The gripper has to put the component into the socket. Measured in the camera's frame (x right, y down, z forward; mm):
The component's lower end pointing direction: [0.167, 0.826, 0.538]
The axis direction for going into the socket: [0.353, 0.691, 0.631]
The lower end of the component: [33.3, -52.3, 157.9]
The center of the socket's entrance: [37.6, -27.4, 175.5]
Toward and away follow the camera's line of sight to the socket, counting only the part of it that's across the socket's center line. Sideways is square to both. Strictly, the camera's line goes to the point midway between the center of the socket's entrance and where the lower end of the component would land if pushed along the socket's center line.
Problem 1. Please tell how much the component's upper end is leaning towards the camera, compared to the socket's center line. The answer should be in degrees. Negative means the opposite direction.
-9.7
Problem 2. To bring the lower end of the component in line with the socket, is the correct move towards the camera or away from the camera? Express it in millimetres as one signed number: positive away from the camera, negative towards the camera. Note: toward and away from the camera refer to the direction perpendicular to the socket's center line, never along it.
-4.0
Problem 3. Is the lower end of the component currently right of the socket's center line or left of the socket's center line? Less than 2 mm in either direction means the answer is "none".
Right
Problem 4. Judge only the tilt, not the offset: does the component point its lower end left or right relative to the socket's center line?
Left
